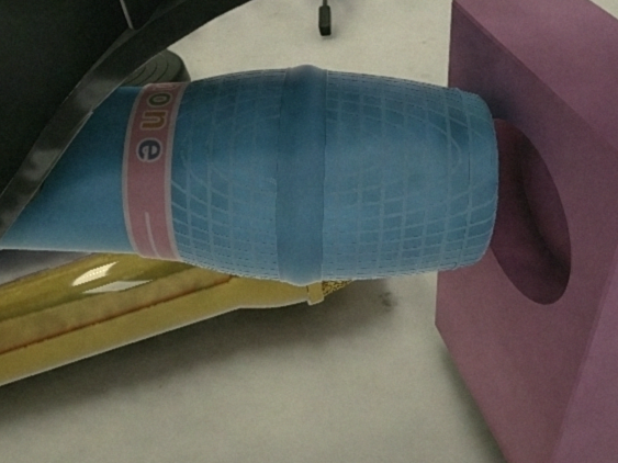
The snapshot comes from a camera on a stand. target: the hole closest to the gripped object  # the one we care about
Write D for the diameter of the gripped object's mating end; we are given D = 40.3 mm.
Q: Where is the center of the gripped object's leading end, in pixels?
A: (482, 179)

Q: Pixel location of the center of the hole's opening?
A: (514, 211)

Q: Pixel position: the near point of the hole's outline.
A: (561, 201)

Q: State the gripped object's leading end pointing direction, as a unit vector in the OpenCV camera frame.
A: [1.00, 0.03, 0.04]

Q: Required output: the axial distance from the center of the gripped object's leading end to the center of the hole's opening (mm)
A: 6.3

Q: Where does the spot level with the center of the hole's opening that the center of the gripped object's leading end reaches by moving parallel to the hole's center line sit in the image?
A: (508, 172)

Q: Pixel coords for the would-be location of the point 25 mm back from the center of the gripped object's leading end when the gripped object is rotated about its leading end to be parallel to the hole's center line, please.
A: (372, 209)

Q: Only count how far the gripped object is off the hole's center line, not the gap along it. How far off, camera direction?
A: 3.0 mm too close to the camera.

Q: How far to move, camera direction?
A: 3.0 mm away from the camera.

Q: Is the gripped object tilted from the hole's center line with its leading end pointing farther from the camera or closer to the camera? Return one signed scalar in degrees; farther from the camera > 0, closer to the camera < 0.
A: -8

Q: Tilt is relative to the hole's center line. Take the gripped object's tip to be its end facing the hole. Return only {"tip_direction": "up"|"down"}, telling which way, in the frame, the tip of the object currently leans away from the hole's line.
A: {"tip_direction": "down"}

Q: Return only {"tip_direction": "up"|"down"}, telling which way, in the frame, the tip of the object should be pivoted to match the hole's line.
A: {"tip_direction": "up"}

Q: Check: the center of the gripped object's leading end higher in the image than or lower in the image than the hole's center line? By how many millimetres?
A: 8.5 mm higher

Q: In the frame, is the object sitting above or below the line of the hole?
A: Above
